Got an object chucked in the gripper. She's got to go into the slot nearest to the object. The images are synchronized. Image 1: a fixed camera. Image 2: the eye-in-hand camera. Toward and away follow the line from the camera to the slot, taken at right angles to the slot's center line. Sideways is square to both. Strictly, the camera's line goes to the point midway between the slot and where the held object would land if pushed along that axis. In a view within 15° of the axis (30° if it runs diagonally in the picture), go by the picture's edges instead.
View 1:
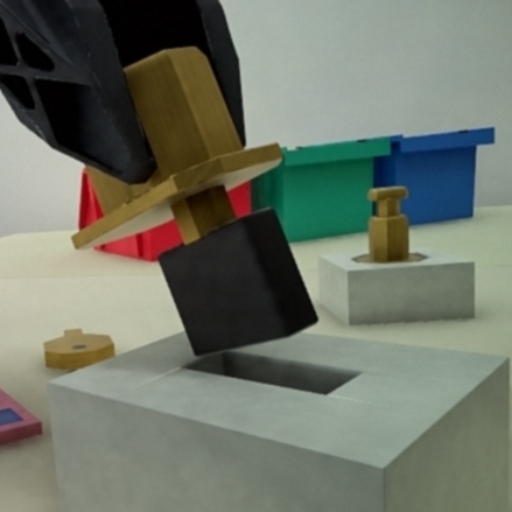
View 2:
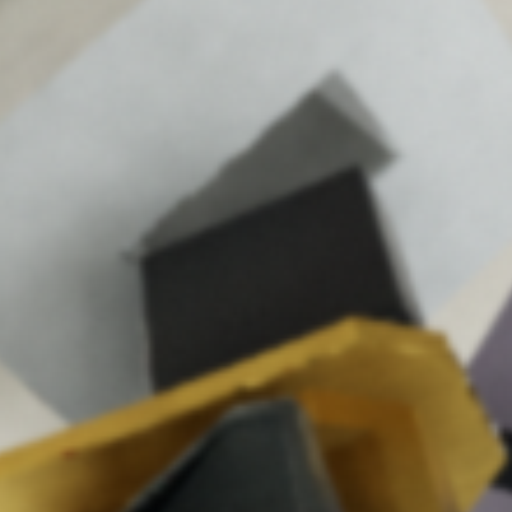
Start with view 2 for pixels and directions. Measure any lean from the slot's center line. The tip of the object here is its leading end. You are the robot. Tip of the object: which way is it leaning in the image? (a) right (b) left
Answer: a
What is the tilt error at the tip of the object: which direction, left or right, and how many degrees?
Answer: Right, 19°
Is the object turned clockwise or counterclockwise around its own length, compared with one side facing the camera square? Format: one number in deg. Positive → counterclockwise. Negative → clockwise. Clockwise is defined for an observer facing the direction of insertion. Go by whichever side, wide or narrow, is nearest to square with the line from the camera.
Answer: 16
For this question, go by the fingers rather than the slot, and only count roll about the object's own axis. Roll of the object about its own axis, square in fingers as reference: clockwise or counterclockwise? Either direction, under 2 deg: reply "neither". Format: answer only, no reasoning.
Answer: neither
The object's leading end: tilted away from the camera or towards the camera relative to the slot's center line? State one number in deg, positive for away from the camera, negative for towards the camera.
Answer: -3
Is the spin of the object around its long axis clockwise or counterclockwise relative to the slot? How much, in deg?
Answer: Clockwise, 9 deg
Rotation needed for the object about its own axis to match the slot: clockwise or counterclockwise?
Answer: Counterclockwise
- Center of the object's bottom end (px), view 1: x=254, y=341
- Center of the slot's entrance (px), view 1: x=266, y=369
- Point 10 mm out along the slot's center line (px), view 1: x=264, y=318
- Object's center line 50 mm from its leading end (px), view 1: x=161, y=105
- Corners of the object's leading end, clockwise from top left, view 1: x=192, y=359, x=225, y=343, x=323, y=321, x=289, y=338
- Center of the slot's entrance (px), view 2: x=266, y=204
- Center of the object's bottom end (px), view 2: x=264, y=237
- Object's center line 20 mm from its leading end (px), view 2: x=290, y=371
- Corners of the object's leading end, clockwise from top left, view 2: x=132, y=253, x=359, y=156, x=393, y=220, x=174, y=312
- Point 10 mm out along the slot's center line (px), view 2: x=302, y=241
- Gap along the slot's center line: 5 mm
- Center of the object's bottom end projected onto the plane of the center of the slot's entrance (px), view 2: x=246, y=218
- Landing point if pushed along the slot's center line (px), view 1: x=255, y=366
